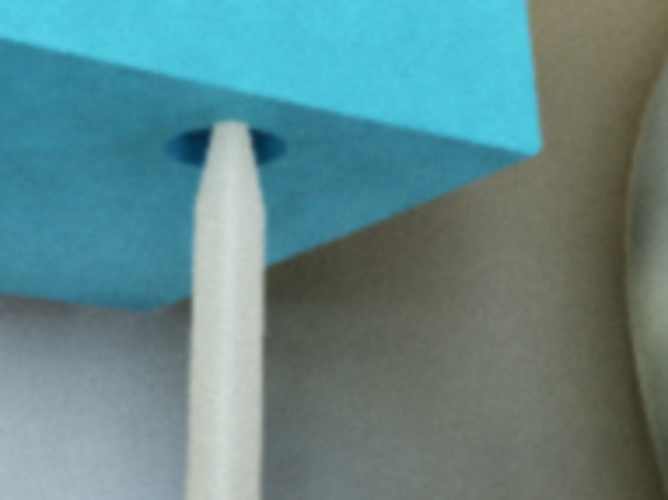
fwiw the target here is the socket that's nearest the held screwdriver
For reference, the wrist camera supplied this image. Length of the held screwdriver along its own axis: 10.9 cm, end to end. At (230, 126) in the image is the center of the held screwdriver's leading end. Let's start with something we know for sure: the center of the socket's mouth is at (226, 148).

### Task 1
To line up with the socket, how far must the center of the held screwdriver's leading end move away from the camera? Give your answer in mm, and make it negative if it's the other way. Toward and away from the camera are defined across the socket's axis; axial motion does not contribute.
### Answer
+6.6

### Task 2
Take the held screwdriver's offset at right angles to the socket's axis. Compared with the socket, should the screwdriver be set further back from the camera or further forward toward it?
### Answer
Further back
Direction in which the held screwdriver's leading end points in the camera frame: [0.04, -0.91, 0.41]
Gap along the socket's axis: 0.7 mm
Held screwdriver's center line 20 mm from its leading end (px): (224, 416)

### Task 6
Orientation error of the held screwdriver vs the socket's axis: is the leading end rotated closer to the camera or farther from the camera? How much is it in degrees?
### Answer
Closer, 2°
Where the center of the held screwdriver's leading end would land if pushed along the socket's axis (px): (230, 116)
